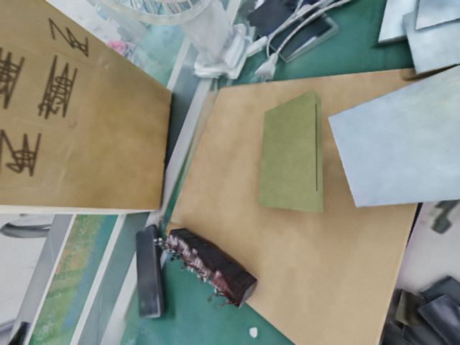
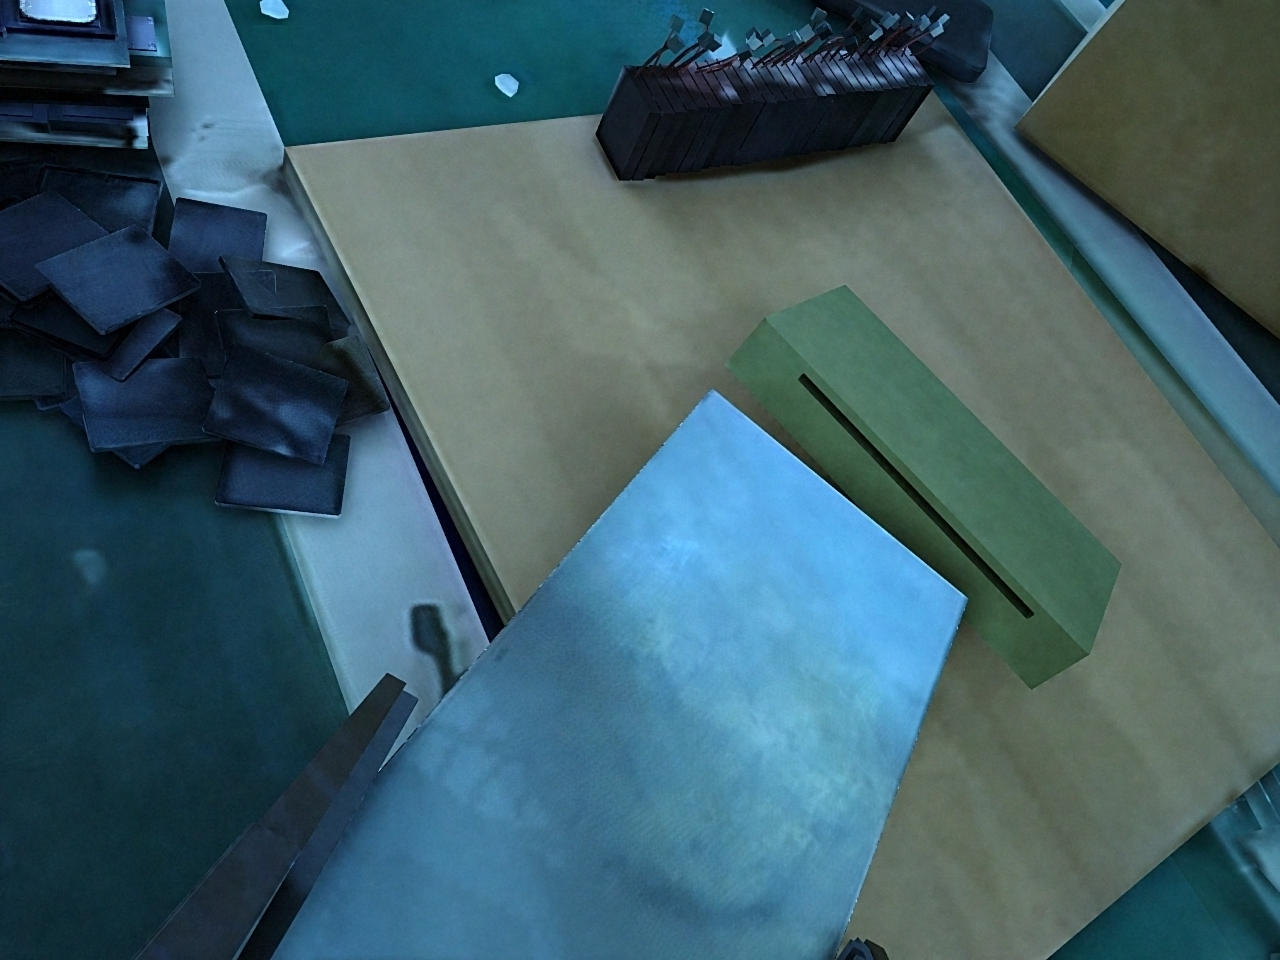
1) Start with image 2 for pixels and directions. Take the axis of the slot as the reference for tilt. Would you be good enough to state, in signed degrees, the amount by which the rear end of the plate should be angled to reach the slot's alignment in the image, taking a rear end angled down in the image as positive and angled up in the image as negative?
-15°
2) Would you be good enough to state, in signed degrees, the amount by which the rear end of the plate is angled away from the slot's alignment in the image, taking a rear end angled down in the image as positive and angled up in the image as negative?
+15°
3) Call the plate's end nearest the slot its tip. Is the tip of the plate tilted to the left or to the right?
The tip is tilted to the left.
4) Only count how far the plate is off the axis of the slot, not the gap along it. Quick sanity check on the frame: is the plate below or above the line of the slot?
Above
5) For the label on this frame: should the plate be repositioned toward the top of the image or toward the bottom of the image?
Bottom
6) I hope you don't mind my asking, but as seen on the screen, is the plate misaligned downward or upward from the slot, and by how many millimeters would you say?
Upward, 2.1 mm
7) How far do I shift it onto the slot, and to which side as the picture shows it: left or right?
13.4 mm to the right
